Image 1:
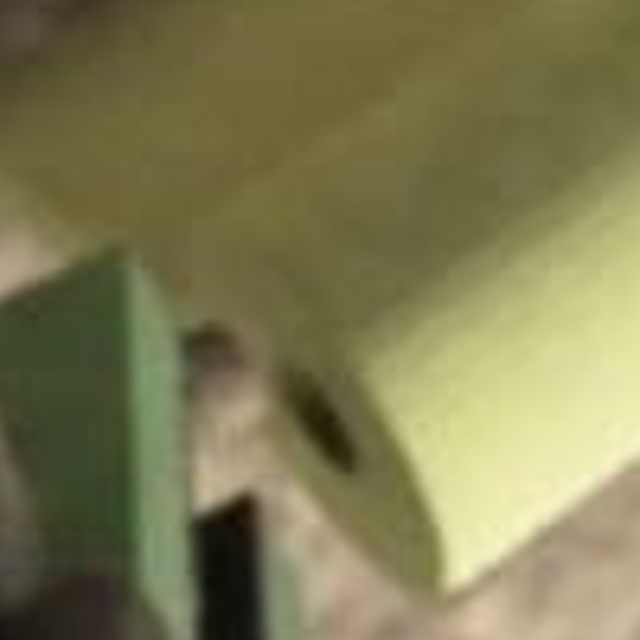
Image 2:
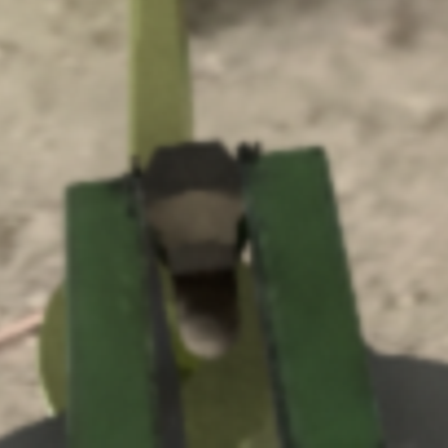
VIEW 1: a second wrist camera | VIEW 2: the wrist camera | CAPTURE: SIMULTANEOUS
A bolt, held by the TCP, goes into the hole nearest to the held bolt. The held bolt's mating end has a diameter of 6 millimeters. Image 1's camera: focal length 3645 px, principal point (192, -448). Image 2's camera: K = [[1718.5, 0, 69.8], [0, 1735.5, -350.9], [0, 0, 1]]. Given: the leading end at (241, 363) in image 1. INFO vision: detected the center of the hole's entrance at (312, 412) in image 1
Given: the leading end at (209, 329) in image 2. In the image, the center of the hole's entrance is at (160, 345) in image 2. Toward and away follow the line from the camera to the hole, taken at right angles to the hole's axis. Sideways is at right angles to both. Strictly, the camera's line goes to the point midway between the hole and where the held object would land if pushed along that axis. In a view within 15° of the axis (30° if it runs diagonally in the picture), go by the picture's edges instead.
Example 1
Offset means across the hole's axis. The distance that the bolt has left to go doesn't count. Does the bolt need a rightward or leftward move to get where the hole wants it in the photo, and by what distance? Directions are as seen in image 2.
Leftward, 5.0 mm

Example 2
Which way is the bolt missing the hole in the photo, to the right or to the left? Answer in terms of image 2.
It's missing it to the right.

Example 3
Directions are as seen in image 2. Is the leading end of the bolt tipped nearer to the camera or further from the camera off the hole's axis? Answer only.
Nearer

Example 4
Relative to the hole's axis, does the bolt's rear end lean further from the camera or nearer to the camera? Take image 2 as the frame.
Further
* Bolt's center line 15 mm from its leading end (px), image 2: (200, 249)
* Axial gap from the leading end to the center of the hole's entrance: 2.5 mm
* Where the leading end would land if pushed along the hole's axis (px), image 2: (211, 340)
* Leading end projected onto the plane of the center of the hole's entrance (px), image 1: (276, 338)
